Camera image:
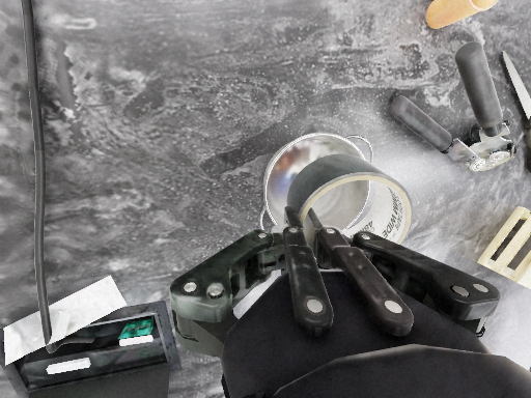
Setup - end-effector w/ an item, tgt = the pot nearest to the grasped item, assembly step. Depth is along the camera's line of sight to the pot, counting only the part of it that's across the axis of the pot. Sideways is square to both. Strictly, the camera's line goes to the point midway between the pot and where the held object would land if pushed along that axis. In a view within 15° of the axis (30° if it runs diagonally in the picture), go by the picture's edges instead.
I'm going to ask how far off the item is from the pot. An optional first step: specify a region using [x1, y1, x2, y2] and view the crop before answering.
[230, 90, 400, 260]
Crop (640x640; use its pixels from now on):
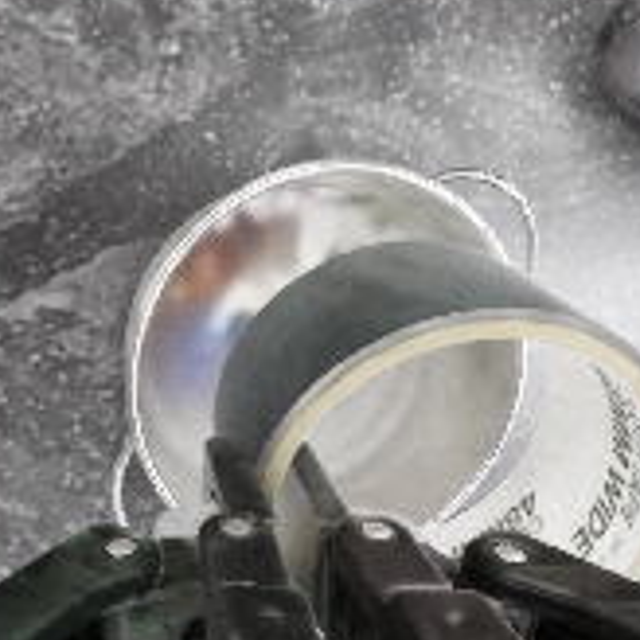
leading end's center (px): (388, 413)
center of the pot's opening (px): (335, 379)
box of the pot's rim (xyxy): [138, 171, 521, 562]
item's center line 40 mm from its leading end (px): (447, 499)
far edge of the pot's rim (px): (483, 468)
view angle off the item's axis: 32 degrees
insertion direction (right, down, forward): [-0.15, -0.26, 0.95]
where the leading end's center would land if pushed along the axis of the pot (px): (332, 379)
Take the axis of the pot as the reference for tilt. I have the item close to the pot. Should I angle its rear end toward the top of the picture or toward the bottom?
Top
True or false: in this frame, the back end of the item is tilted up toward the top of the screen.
False
